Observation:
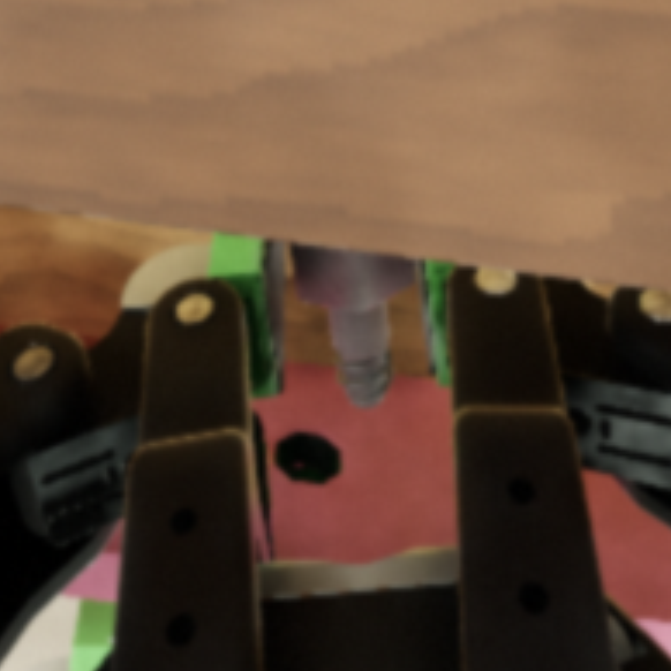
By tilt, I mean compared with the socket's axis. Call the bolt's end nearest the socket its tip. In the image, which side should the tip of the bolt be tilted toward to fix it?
Left
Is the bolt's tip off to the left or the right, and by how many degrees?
The right, 14°
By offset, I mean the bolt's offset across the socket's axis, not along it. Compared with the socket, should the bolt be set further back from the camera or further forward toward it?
Further forward
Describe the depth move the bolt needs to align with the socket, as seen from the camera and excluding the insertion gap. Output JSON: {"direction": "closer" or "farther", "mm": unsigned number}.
{"direction": "closer", "mm": 4.2}
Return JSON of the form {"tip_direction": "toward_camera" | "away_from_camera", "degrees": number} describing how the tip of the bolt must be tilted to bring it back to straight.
{"tip_direction": "toward_camera", "degrees": 3}
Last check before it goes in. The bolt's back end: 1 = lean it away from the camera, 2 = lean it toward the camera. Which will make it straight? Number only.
1
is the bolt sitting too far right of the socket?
yes
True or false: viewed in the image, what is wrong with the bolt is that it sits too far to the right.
True
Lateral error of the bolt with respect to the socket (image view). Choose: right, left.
Right
